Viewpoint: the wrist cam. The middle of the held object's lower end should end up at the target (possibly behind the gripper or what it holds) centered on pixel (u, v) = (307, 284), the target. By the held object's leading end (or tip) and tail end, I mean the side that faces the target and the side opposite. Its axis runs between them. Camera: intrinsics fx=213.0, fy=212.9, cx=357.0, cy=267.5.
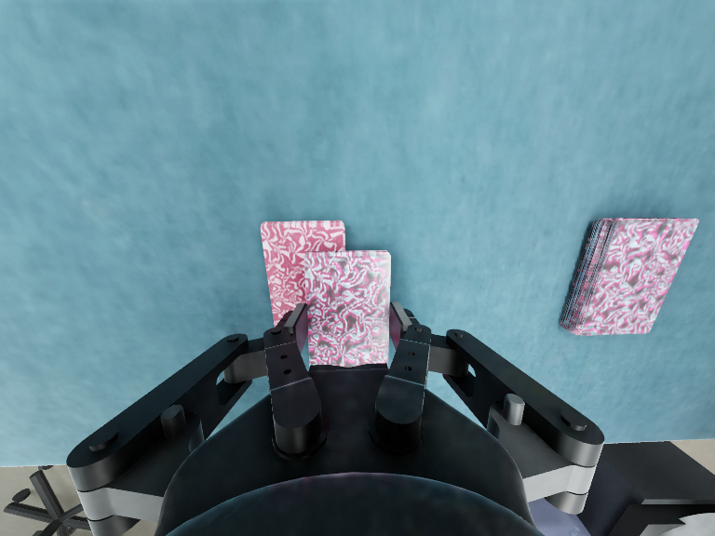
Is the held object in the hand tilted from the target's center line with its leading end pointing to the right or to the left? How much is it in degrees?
right, 2°
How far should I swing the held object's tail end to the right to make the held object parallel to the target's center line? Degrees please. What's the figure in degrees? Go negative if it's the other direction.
2
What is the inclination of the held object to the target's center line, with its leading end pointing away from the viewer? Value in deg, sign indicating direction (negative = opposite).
7
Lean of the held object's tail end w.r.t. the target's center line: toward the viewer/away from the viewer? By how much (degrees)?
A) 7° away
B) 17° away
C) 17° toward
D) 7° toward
D
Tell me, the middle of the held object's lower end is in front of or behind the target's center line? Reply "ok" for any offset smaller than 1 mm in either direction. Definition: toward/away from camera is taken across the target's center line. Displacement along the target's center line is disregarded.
behind
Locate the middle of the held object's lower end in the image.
[348, 313]
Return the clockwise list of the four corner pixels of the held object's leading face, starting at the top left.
[304, 251], [389, 250], [387, 368], [310, 370]
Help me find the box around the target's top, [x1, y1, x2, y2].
[258, 222, 348, 337]
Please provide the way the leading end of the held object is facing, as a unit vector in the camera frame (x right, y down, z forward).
[-0.04, -0.17, 0.99]
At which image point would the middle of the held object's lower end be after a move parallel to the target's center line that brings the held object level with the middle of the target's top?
[348, 304]
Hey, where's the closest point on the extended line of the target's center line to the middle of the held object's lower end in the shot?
[303, 291]
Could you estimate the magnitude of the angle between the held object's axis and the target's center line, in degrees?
7°
